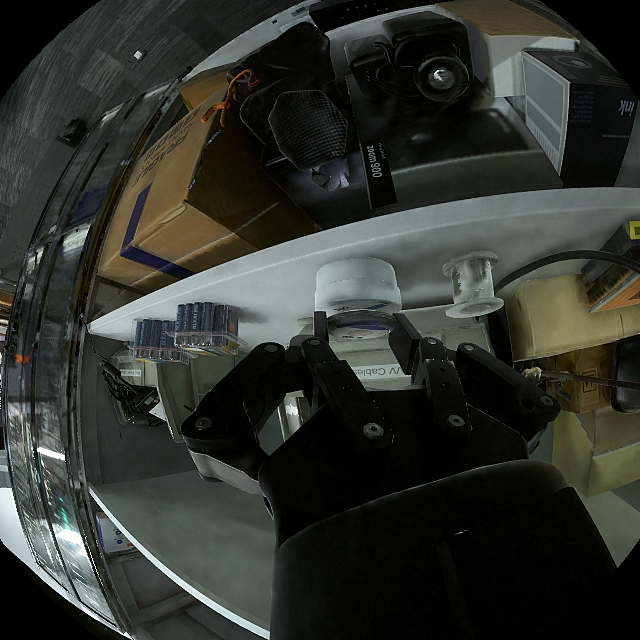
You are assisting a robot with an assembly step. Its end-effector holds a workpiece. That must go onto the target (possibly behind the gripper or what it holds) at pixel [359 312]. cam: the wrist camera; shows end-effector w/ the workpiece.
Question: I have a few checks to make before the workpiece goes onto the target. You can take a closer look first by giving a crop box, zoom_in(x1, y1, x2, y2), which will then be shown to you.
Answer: zoom_in(250, 200, 430, 380)
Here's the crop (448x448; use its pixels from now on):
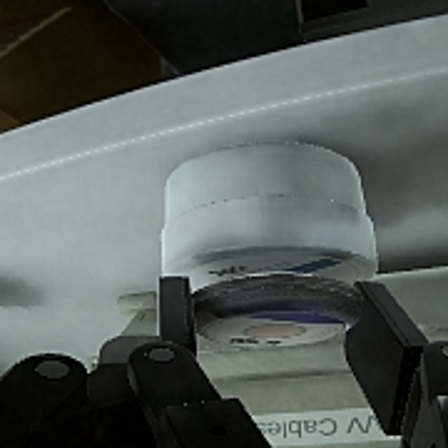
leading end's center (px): (272, 288)
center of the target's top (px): (272, 280)
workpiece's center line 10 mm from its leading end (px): (274, 328)
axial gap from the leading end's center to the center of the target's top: 7.6 mm
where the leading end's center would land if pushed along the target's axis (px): (270, 258)
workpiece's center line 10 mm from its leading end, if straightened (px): (274, 329)

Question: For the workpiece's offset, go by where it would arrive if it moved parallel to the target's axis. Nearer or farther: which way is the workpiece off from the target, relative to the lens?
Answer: Nearer

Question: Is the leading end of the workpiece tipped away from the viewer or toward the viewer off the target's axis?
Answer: away

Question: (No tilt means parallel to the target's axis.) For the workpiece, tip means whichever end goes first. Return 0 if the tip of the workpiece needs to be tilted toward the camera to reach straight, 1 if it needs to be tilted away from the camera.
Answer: 0
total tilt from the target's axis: 2 deg
